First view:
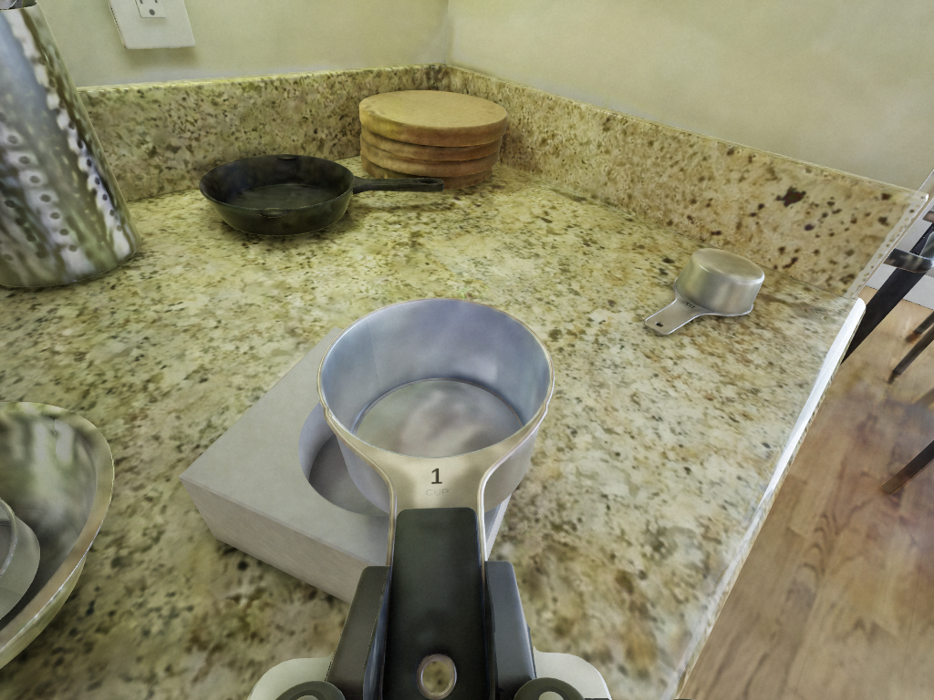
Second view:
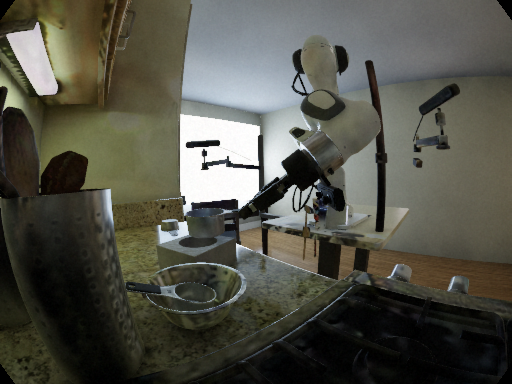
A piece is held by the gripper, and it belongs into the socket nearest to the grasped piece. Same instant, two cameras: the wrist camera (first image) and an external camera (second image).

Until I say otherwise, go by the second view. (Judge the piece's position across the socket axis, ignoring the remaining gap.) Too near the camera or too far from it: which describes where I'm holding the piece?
Too far from it.
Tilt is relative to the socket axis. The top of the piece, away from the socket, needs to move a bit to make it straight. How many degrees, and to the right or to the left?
2° to the right
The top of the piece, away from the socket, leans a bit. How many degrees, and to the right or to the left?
2° to the left
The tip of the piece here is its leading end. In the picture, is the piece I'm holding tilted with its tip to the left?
No
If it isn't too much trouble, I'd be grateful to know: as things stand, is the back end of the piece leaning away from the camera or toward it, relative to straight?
Toward
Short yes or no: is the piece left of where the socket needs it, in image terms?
No
